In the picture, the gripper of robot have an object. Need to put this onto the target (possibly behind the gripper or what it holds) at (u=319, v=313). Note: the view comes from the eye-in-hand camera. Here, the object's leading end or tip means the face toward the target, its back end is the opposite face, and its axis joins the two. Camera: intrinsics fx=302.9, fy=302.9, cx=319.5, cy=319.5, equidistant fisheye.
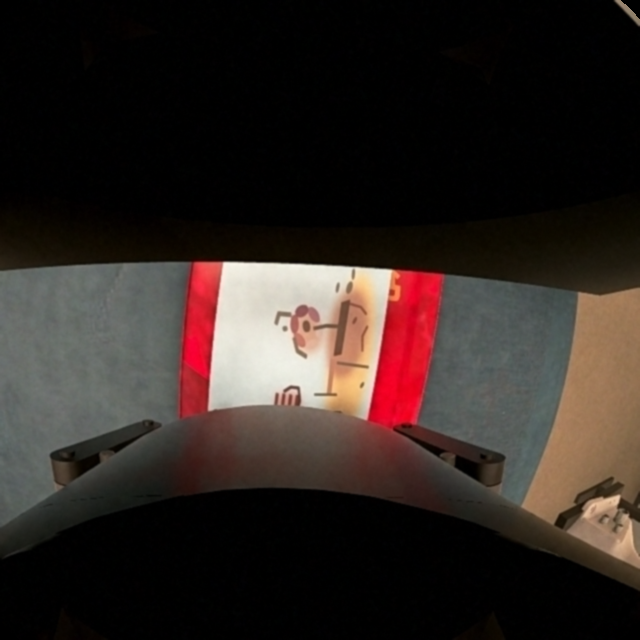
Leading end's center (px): (299, 334)
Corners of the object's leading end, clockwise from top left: (230, 225), (393, 251), (364, 430), (208, 415)
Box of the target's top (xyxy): [199, 143, 433, 465]
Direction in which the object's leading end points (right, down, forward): [-0.14, -0.07, 0.99]
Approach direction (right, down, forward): [-0.15, -0.08, 0.99]
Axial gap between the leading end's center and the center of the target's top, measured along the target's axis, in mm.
Hard to tell when looking along the axis: about 0 to 15 mm. A side view would help.
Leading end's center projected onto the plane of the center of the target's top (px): (298, 332)
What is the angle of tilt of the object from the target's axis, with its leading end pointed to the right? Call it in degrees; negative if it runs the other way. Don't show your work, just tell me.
1
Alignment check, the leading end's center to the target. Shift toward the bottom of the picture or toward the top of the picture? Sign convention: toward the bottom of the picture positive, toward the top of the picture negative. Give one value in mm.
-10
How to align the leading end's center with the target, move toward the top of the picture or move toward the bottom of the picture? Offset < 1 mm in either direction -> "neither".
Up
